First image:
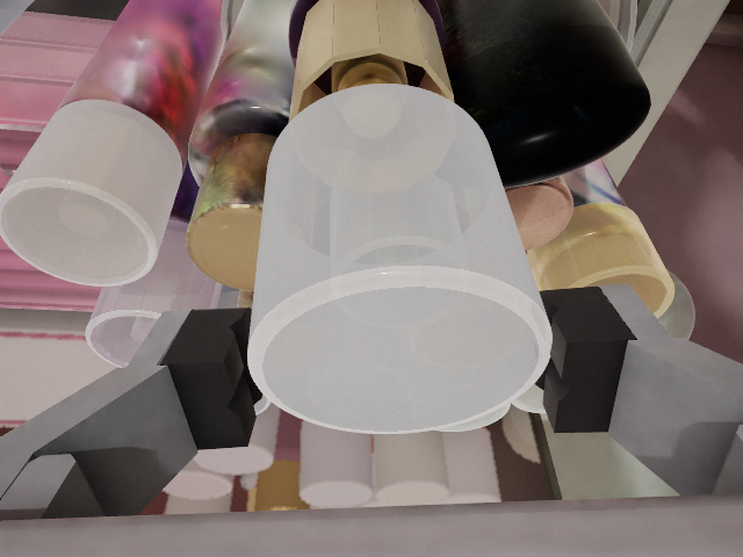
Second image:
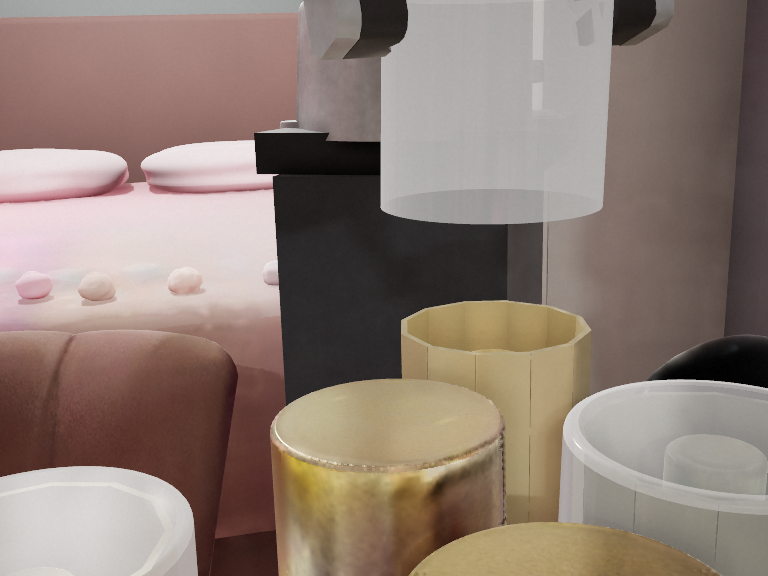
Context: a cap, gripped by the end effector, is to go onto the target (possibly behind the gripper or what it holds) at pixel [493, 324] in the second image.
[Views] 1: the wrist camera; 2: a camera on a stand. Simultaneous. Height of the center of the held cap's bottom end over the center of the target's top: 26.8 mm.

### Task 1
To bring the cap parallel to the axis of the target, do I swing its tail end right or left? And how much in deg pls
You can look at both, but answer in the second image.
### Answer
1 deg left
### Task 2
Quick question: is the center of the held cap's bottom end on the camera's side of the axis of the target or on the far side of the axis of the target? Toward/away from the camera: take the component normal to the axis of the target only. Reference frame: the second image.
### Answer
far side
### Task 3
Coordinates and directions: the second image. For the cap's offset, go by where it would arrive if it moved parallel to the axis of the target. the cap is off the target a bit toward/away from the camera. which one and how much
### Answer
away, 3.0 mm
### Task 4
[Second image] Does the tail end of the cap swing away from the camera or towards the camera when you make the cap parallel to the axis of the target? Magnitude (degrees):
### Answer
0 deg
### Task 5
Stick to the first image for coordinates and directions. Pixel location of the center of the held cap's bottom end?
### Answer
[380, 188]
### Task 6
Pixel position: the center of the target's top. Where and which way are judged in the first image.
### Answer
[373, 131]
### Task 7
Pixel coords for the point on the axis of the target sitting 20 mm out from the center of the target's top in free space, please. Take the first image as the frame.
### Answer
[376, 180]
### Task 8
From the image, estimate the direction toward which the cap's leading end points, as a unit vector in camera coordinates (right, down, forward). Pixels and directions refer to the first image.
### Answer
[-0.04, -0.76, 0.65]
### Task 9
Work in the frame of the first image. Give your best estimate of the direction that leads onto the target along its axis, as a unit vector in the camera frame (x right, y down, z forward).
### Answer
[-0.03, -0.75, 0.66]
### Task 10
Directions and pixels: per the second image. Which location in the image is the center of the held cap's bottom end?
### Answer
[490, 205]
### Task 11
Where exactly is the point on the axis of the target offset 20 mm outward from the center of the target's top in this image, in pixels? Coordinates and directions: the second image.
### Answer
[493, 237]
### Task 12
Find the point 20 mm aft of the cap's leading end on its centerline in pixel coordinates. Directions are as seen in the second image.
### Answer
[491, 114]
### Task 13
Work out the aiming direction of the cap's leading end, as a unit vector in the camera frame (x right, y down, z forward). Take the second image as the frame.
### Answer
[0.02, 0.97, 0.25]
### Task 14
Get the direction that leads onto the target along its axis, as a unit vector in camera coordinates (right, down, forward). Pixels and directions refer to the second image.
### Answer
[0.03, 0.97, 0.24]
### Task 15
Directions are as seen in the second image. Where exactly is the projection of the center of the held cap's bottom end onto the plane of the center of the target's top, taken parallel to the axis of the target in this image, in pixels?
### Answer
[489, 320]
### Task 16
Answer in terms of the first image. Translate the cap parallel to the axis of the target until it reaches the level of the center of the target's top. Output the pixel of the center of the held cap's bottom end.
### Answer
[375, 120]
